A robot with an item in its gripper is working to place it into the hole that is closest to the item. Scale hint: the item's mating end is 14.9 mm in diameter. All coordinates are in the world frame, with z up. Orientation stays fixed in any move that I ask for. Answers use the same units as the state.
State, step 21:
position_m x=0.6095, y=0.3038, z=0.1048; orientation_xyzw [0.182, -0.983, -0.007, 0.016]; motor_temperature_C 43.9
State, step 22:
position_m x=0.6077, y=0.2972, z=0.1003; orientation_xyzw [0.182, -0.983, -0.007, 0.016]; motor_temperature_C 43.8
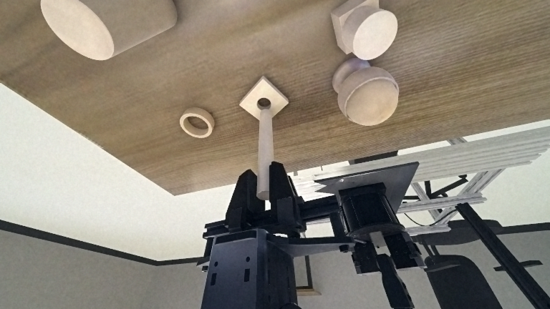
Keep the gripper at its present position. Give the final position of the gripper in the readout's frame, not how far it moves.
x=0.6077, y=0.2972, z=0.1003
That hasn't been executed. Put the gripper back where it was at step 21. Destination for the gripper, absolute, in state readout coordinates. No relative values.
x=0.6095, y=0.3038, z=0.1048
